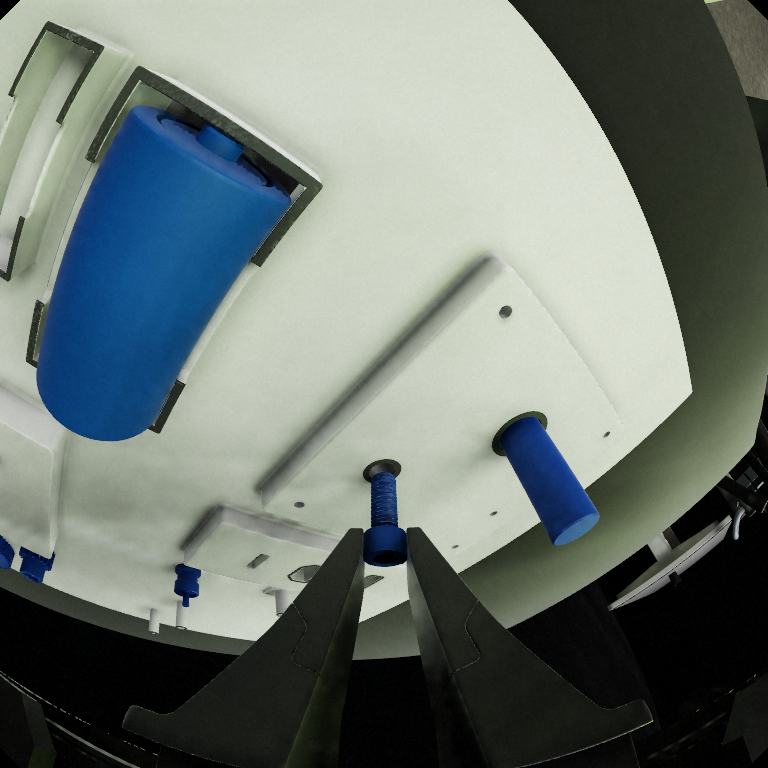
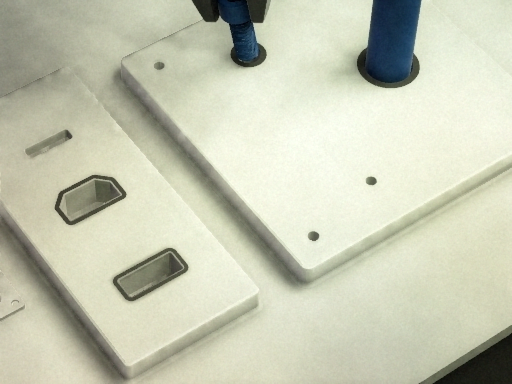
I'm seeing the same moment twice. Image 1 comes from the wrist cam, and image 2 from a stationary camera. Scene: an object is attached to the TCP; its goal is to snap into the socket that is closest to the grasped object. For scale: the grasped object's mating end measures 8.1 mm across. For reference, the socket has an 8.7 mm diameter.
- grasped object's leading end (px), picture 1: (383, 479)
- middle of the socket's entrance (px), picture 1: (382, 471)
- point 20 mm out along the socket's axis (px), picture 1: (395, 524)
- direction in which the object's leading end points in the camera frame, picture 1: [-0.02, -0.63, 0.78]
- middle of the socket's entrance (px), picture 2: (248, 53)
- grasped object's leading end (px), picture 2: (247, 53)
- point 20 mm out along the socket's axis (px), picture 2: (249, 13)
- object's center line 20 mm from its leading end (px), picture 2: (238, 12)
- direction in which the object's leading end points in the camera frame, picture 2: [0.15, 0.64, 0.76]
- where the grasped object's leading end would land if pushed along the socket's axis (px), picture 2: (247, 57)
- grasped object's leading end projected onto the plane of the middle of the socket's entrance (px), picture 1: (382, 475)
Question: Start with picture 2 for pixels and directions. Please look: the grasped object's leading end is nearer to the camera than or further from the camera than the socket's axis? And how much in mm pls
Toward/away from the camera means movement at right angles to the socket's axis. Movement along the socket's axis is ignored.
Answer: nearer, 1.8 mm
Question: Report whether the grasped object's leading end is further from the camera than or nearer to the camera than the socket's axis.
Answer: nearer
